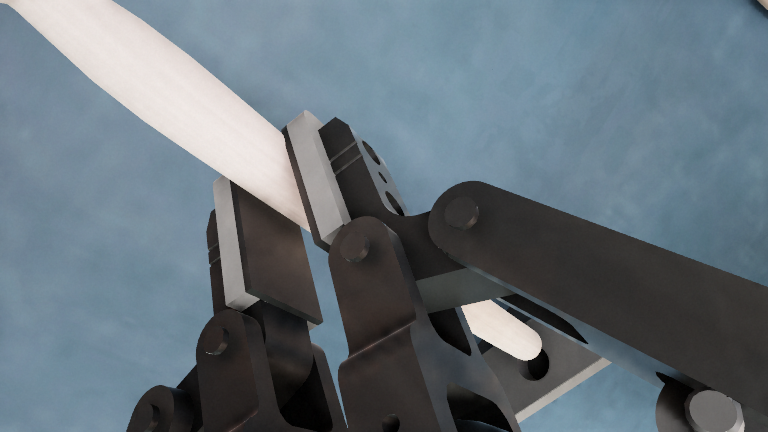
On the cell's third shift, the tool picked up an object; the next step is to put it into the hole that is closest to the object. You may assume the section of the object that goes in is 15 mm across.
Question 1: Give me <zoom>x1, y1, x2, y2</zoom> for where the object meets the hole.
<zoom>470, 270, 580, 380</zoom>
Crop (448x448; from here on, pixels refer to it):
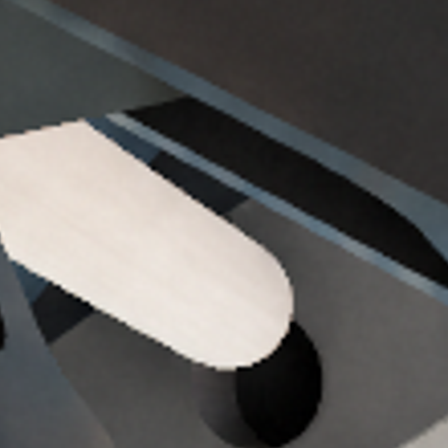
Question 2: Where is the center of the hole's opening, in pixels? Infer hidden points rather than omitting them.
[254, 377]
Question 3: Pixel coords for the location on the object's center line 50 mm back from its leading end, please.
[59, 182]
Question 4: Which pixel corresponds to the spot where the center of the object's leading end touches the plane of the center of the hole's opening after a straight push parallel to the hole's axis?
[244, 309]
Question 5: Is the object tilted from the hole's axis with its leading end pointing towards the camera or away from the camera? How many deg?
away, 5°
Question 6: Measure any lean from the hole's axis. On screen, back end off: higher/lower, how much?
Higher, 9°
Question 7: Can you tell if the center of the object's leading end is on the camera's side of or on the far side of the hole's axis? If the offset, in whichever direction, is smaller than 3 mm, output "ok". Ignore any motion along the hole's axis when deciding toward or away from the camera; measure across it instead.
ok
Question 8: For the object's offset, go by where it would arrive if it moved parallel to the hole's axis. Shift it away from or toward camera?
Toward
